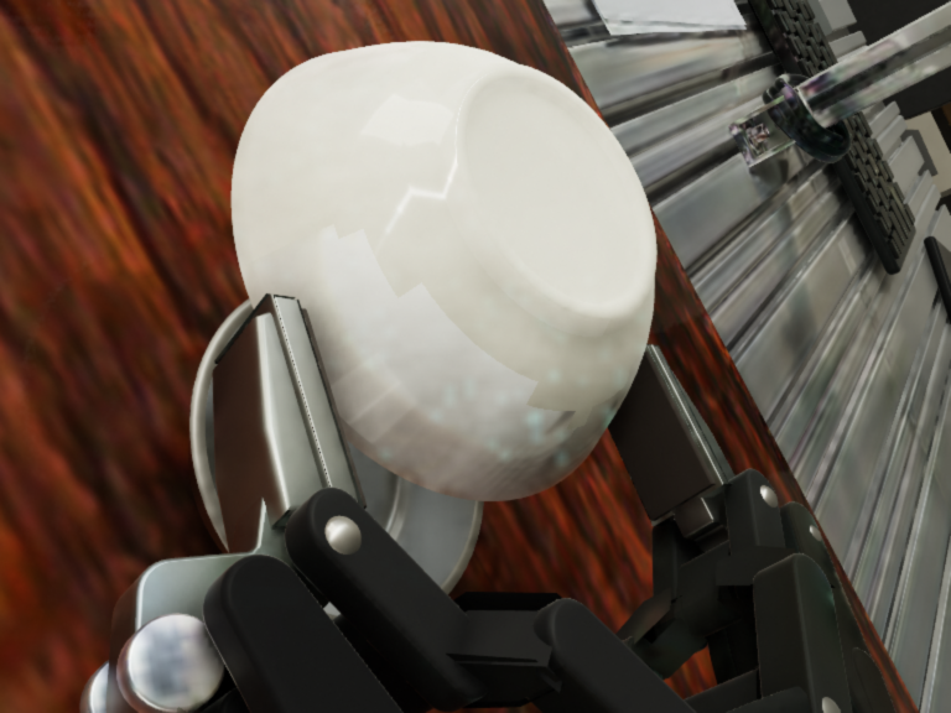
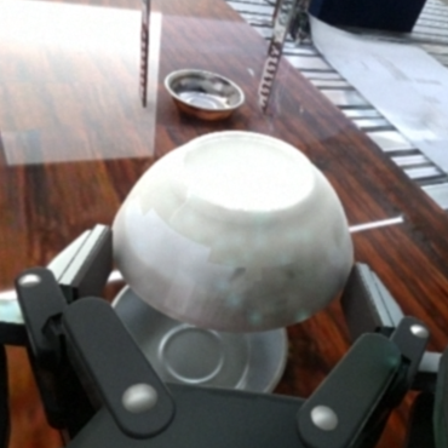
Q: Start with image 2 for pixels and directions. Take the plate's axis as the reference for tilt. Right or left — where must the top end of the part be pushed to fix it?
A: It must be pushed to the right.
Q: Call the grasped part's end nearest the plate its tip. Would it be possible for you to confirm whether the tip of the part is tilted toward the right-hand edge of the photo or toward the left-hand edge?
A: It is tilted toward the right-hand edge.
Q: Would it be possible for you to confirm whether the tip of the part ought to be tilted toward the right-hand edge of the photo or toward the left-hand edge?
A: It ought to be tilted toward the left-hand edge.
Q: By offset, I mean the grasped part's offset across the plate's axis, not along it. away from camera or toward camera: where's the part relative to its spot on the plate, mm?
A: away from camera, 32 mm
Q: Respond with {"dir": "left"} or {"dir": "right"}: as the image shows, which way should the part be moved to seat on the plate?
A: {"dir": "left"}
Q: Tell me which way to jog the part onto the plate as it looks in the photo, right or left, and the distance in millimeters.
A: Left, 4 millimeters
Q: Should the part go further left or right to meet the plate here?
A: left
